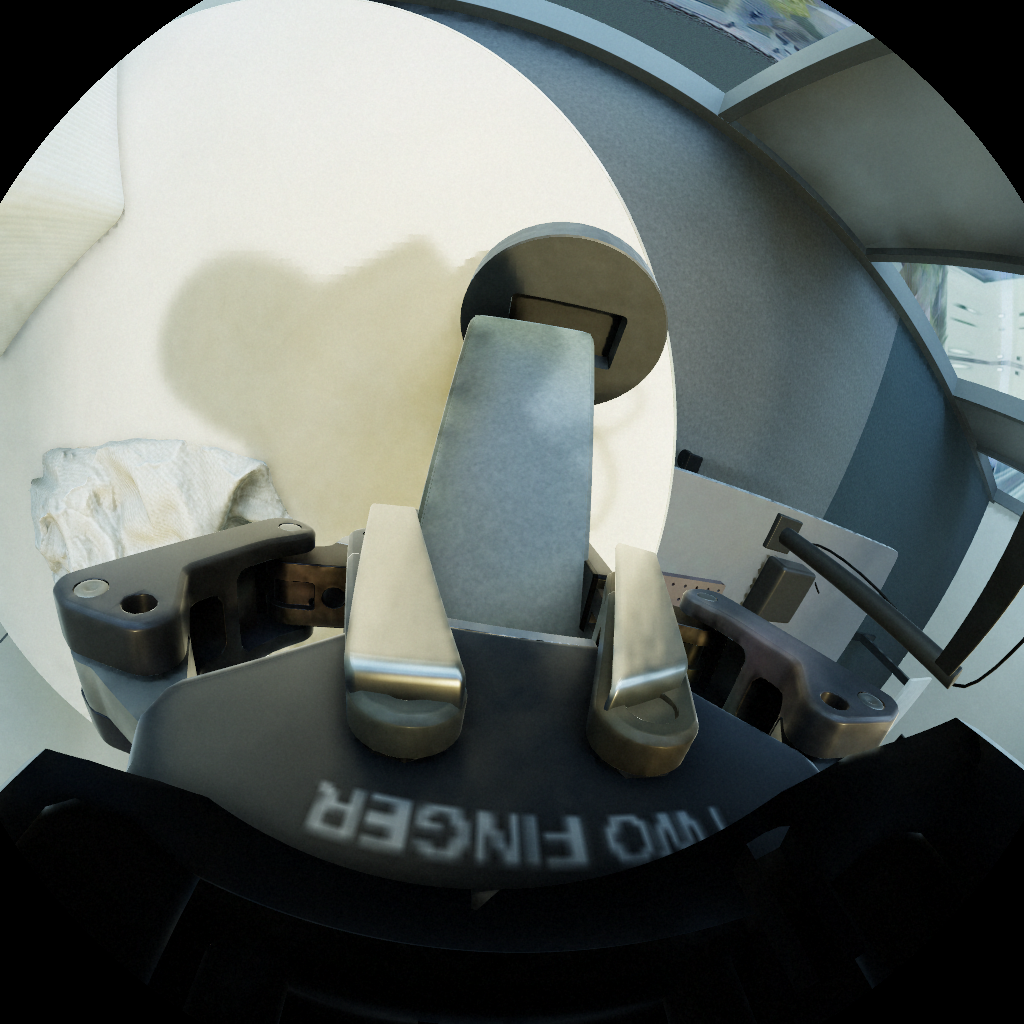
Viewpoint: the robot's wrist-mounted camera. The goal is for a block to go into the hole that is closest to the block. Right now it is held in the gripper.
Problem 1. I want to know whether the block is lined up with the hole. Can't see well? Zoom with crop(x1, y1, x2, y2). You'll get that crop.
crop(280, 180, 760, 660)
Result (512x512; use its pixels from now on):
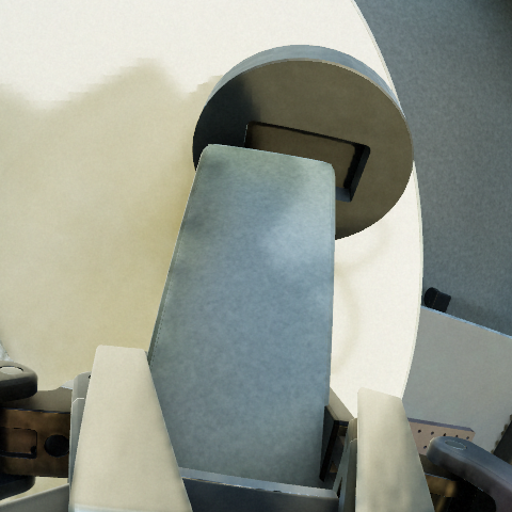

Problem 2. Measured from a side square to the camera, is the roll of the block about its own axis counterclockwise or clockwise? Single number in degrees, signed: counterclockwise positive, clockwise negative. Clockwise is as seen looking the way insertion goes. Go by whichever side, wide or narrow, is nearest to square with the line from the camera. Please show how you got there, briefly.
Across its leading end, its midline runs from x=209, y=168 to x=323, y=187
Square to the camera, that would run from x=209, y=169 to x=323, y=186
So it's rolled about 2° clockwise
Final answer: -2

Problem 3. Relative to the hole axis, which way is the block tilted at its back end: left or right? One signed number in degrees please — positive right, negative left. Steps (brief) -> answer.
Leading end at x=266, y=177
50 mm back along its center line: x=251, y=278
If it were straight, that would be at x=255, y=264
The difference has a component of 3.7 px left
At about 3.11 px/mm, that's 3.7 / 3.11 = 1.2 mm
Its back end leans asin(1.2 / 50) = 1° that way, so its leading end points right
Final answer: -1

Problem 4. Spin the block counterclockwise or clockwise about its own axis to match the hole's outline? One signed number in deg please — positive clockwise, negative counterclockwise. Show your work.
Across its leading end, its midline runs from x=209, y=168 to x=323, y=187
Matched to the hole, that would run from x=209, y=167 to x=322, y=188
So it's rolled about 1° counterclockwise
Final answer: 1

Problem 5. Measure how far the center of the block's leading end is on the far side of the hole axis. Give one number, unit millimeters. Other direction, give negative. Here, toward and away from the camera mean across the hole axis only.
-0.3

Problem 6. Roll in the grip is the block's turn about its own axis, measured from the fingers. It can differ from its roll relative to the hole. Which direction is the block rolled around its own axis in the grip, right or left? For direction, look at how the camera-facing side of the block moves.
Left

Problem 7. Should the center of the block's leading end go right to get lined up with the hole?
Yes

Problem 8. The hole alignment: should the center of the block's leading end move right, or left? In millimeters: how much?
14.3 mm right

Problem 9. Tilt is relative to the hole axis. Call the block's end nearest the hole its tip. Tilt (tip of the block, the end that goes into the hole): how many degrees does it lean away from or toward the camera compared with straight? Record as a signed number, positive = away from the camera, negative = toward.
-8°

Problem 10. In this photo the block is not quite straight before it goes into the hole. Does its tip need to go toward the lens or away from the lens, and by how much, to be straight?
Away from the lens, 8°
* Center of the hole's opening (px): x=302, y=162
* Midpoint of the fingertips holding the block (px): x=229, y=396
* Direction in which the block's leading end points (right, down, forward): [0.12, -0.90, 0.42]

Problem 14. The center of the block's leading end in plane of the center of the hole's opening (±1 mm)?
No
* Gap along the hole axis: 13.8 mm
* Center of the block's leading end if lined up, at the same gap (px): x=302, y=180
